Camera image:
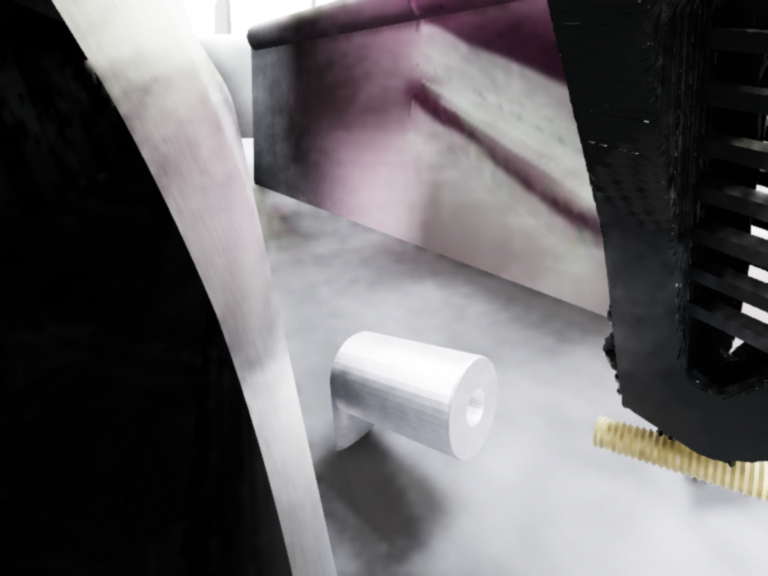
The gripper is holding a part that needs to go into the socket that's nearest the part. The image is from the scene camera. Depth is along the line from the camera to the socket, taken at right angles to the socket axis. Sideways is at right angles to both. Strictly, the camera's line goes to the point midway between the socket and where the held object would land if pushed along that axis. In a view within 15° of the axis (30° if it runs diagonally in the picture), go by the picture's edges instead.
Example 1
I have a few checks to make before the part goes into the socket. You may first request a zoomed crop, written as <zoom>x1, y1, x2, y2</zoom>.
<zoom>348, 156, 768, 576</zoom>
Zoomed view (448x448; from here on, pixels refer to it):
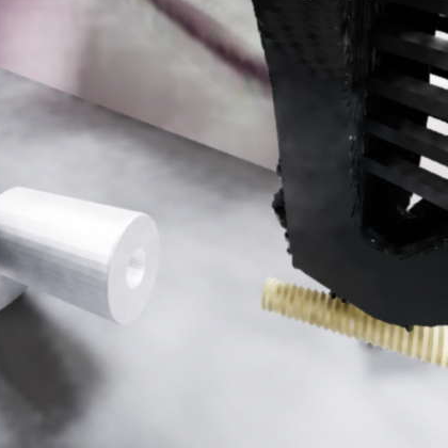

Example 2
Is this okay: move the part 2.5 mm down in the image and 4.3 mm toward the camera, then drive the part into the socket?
Yes. It's already straight, so go ahead.

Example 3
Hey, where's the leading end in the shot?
(266, 293)

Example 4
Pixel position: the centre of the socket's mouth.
(136, 268)

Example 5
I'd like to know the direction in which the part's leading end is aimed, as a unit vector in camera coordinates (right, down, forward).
[-0.74, -0.08, 0.67]

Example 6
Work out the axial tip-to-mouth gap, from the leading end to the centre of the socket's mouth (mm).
22.4

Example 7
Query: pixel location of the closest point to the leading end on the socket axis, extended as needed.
(259, 306)

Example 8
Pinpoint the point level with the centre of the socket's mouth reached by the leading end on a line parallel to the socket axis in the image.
(147, 258)

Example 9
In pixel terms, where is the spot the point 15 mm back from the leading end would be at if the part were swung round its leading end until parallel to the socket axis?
(376, 325)
